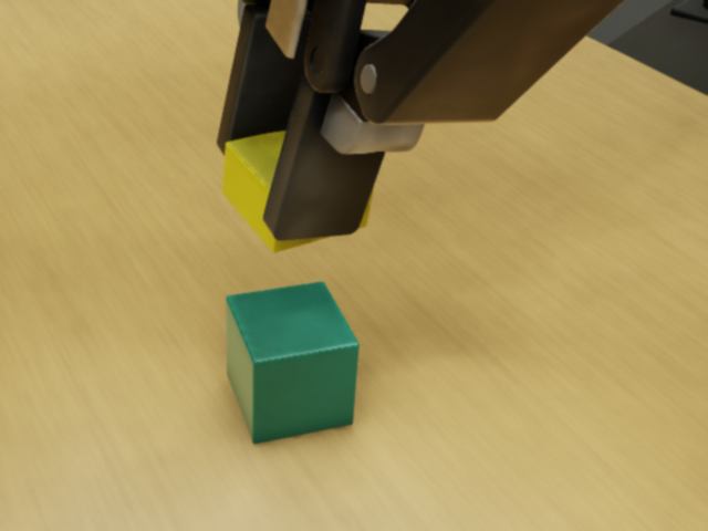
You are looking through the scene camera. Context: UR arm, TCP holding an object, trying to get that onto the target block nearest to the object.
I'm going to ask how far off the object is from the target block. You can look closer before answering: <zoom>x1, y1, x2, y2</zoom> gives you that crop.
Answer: <zoom>160, 170, 430, 440</zoom>
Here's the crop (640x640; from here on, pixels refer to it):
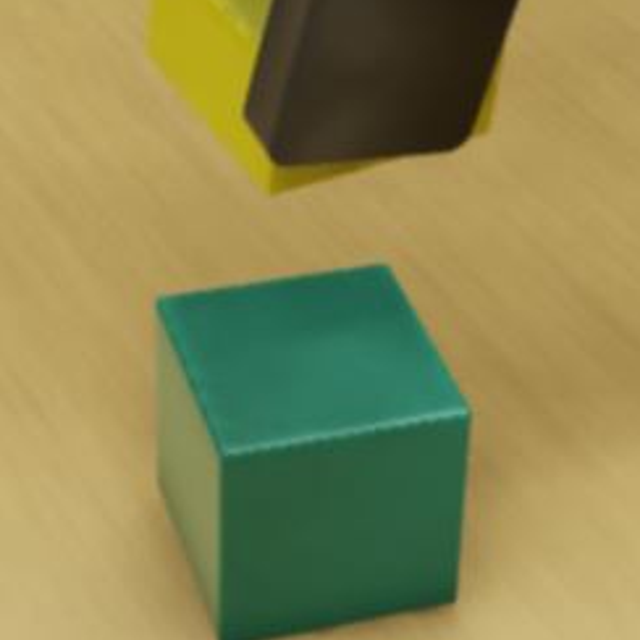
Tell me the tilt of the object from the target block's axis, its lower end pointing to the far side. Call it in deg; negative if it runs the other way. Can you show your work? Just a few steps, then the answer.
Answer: If it were straight, the object would be seen about 60° from end-on
It's seen about 54° from end-on
Its top leans 60 - 54 = 6° to the near side, so its lower end points to the far side
So: 6
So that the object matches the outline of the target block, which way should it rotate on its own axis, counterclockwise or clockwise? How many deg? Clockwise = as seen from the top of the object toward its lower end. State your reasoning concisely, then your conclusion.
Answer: Across its lower end, its midline runs from [203, 125] to [423, 66]
Matched to the target block, that would run from [191, 106] to [437, 84]
So it's rolled about 14° counterclockwise
So: 14° clockwise
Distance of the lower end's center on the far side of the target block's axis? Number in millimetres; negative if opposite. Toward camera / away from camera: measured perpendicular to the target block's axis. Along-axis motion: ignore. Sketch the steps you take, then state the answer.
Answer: Lower end at [316, 94], target block at [309, 351]
Gap along the axis ≈ 30.8 mm
Pushed straight on, it lands at [309, 339]
Its miss has a component of 12.3 px to the far side
Scale that way ≈ 5.47 px/mm
Offset = 12.3 / 5.47 = 2.2 mm
So: 2.2
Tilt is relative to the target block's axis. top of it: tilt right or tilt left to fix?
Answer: left
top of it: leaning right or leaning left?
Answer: right
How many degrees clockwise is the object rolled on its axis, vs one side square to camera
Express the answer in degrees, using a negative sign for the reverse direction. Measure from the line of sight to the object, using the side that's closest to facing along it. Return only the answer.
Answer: -35
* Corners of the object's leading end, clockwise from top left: [143, 54], [360, 1], [491, 135], [267, 200]
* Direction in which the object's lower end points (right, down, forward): [-0.14, 0.77, 0.63]
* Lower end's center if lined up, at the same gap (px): [316, 106]
